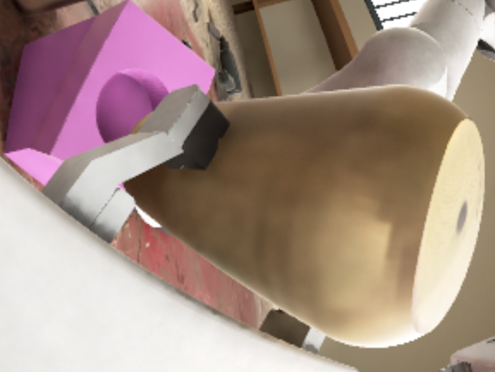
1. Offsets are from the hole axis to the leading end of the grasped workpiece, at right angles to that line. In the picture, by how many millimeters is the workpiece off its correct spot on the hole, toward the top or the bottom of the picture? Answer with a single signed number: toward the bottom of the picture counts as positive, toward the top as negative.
+26.8 mm
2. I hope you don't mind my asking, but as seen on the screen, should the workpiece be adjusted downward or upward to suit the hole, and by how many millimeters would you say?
Upward, 26.8 mm
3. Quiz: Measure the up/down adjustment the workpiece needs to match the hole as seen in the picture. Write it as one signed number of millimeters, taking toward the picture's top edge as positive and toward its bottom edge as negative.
+26.8 mm
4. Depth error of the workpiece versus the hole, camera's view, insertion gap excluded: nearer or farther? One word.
nearer
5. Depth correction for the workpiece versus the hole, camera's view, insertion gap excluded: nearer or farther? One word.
farther
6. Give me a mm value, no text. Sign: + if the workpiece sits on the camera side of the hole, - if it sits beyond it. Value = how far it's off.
19.8
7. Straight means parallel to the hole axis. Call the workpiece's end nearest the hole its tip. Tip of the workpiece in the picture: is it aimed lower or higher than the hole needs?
higher
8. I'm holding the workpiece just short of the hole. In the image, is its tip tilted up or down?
Up
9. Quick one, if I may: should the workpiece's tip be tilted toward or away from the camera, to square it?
Toward
